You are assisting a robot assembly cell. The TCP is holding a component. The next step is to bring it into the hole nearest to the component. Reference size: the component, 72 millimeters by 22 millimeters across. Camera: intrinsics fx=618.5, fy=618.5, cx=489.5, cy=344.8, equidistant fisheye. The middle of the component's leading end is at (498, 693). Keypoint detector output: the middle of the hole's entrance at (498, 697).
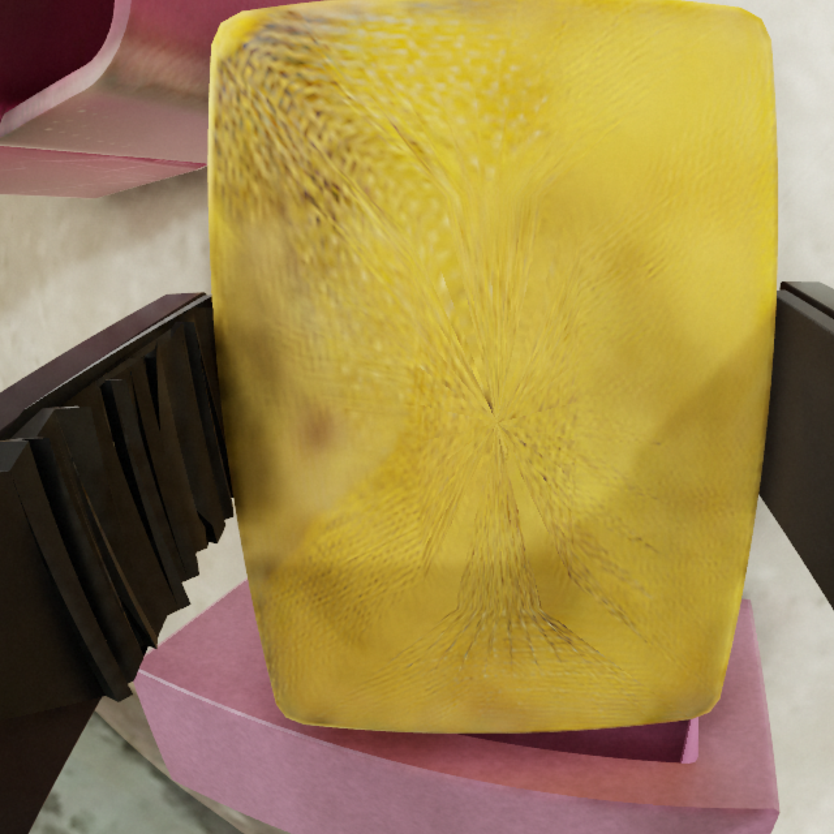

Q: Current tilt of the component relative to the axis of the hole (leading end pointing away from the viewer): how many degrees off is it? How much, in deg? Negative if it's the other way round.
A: 1
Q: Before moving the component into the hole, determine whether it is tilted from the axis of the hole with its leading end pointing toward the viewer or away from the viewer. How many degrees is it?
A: Away, 1°
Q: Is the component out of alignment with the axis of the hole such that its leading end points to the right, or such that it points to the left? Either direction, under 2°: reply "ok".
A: ok
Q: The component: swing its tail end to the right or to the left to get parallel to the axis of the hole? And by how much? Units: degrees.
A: 0°
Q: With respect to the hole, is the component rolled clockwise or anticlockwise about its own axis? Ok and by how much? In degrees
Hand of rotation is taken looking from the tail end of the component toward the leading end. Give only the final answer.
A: Anticlockwise, 16°
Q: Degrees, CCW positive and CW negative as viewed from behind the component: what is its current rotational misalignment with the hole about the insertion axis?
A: 16°
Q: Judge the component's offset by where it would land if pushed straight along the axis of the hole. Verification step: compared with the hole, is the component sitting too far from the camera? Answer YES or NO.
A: NO
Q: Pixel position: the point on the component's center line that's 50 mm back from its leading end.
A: (495, 420)
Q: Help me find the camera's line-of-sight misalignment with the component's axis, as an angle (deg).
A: 48°
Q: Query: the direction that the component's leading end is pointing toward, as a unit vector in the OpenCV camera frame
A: [0.01, 0.98, 0.17]
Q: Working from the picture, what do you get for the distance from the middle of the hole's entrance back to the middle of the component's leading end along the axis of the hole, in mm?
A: 5.4 mm
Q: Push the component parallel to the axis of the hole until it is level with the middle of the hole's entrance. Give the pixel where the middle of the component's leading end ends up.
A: (498, 715)
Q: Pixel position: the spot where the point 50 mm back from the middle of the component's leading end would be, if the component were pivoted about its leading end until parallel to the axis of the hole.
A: (493, 418)
